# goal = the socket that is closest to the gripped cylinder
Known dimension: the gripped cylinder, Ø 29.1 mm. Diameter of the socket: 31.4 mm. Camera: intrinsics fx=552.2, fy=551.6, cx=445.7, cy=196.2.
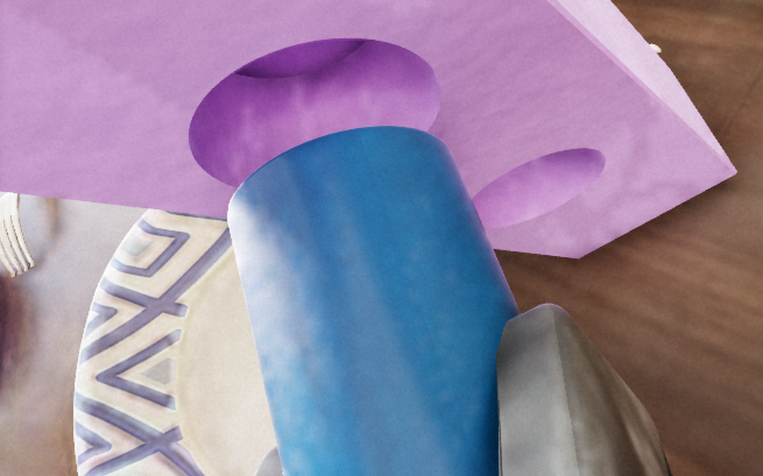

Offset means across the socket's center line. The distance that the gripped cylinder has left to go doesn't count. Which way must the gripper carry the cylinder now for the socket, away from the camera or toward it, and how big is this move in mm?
Toward the camera, 4.7 mm.
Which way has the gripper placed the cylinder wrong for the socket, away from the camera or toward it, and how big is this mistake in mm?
Away from the camera, 4.7 mm.
